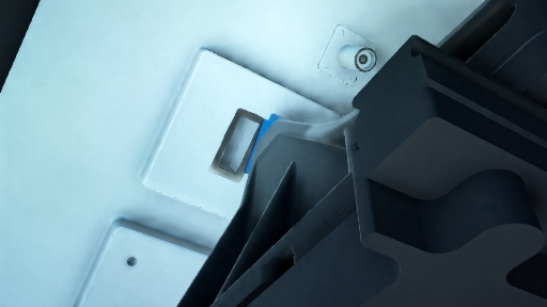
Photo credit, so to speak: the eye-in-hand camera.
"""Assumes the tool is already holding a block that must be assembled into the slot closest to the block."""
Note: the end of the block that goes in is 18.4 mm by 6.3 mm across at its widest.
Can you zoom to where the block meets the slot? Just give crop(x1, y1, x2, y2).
crop(220, 80, 330, 190)
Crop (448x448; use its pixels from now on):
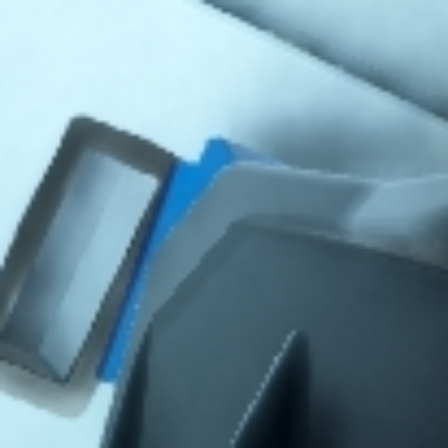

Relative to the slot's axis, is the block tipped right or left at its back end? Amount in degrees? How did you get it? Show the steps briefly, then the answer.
Leading end at [167, 282]
10 mm back along its center line: [214, 287]
If it were straight, that would be at [204, 311]
The difference has a component of 10.8 px right
At about 12.51 px/mm, that's 10.8 / 12.51 = 0.9 mm
Its back end leans asin(0.9 / 10) = 5° that way, so its leading end points left
Answer: Right, 5 degrees

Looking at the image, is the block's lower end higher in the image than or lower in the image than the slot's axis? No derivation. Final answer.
Higher

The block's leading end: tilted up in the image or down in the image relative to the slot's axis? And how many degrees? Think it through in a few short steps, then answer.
Leading end at [167, 282]
10 mm back along its center line: [214, 287]
If it were straight, that would be at [204, 311]
The difference has a component of 22.8 px up in the image
At about 12.71 px/mm, that's 22.8 / 12.71 = 1.8 mm
Its back end leans asin(1.8 / 10) = 10° that way, so its leading end points down in the image
Answer: Down, 10 degrees

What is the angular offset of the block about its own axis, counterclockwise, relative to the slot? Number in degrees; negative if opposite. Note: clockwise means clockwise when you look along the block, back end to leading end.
2
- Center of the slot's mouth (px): [76, 268]
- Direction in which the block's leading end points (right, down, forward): [-0.38, -0.04, 0.92]
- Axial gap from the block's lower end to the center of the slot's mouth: 12.0 mm
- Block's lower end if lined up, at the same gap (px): [114, 300]
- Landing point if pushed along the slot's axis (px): [126, 251]
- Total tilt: 11 degrees
